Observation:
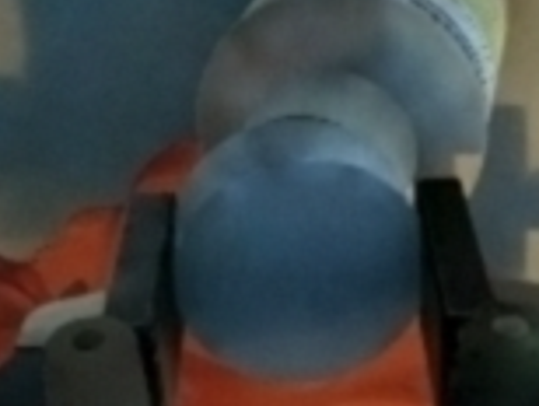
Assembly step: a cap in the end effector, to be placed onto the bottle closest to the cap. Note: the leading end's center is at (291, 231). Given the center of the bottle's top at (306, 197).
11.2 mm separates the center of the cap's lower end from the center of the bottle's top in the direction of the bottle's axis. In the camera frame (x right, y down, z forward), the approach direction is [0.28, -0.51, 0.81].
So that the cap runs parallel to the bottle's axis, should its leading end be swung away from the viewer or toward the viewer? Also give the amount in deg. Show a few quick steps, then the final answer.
Leading end at (291, 231)
10 mm back along its center line: (298, 260)
If it were straight, that would be at (277, 263)
The difference has a component of 9.1 px toward the viewer
At about 5.23 px/mm, that's 9.1 / 5.23 = 1.7 mm
Its rear end leans asin(1.7 / 10) = 10° that way, so its leading end points away from the viewer
Answer: 10° toward
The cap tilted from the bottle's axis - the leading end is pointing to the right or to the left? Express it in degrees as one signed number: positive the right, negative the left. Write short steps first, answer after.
Leading end at (291, 231)
10 mm back along its center line: (298, 260)
If it were straight, that would be at (277, 263)
The difference has a component of 17.7 px to the right
At about 6.4 px/mm, that's 17.7 / 6.4 = 2.8 mm
Its rear end leans asin(2.8 / 10) = 16° that way, so its leading end points to the left
Answer: -16
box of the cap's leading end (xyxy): [171, 118, 410, 332]
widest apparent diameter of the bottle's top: 181 px
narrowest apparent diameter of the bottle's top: 153 px
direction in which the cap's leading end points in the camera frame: [-0.04, -0.47, 0.88]
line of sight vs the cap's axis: 28°
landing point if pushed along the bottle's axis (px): (306, 198)
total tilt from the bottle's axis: 19°
